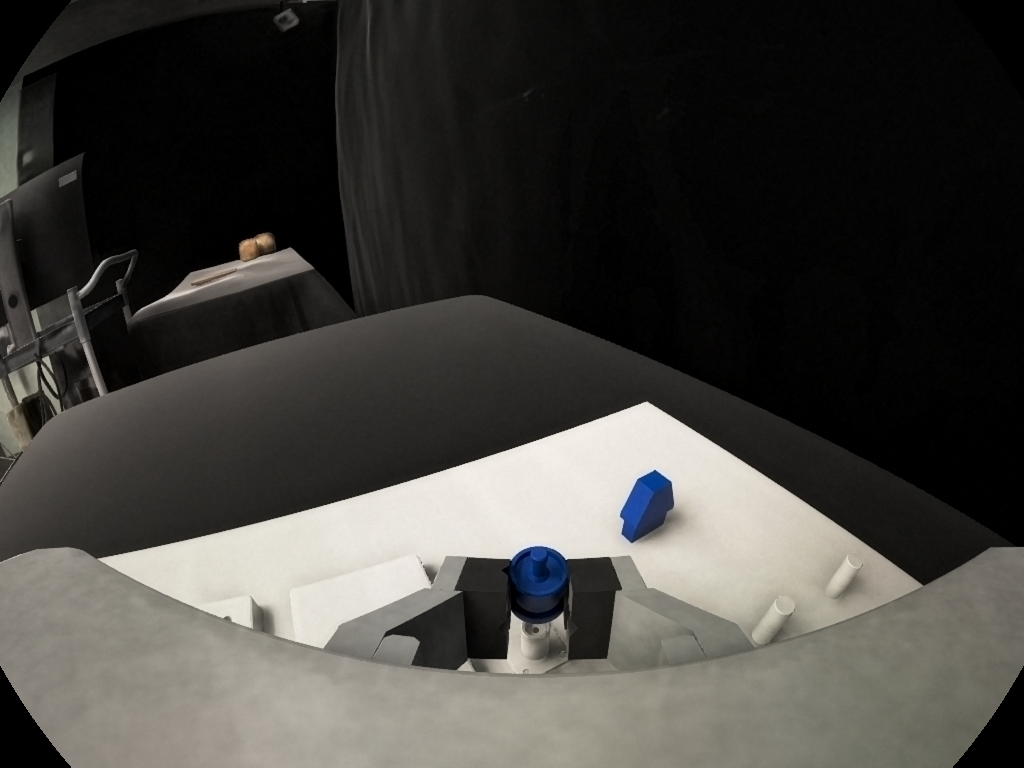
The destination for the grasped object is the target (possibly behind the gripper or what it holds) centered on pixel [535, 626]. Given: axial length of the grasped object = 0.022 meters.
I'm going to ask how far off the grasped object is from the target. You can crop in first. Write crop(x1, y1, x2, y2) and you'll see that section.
crop(430, 480, 610, 660)
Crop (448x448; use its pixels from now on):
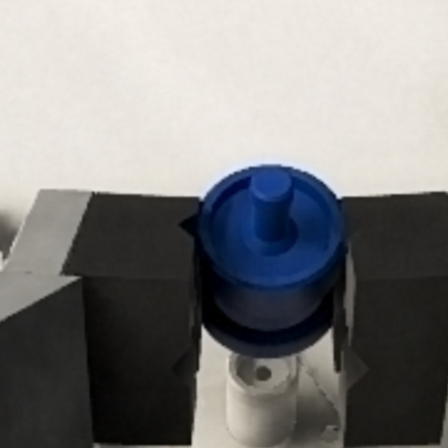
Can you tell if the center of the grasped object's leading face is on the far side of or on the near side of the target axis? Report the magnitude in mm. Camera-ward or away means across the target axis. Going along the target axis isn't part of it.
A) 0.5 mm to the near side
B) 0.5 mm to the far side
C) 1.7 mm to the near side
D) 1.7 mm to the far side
C
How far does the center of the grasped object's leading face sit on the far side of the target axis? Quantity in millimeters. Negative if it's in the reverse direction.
-1.7
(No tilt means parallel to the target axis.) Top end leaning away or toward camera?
toward
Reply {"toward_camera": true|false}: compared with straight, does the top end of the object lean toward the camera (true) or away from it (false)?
{"toward_camera": true}
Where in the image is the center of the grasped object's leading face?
x=267, y=296
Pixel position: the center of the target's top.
x=262, y=364
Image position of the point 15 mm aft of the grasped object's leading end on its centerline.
x=270, y=221
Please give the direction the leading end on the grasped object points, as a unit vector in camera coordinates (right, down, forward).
[0.03, 0.84, 0.55]
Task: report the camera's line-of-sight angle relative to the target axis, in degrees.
29
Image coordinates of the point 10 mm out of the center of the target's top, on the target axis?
x=264, y=321
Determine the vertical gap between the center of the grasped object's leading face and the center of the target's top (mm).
17.9
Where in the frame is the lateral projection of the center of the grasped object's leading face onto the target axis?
x=265, y=281
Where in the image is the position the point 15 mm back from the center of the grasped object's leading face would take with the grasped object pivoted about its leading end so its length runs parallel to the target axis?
x=270, y=206
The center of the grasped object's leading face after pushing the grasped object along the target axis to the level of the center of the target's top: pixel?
x=264, y=377
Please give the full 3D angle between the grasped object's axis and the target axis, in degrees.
6
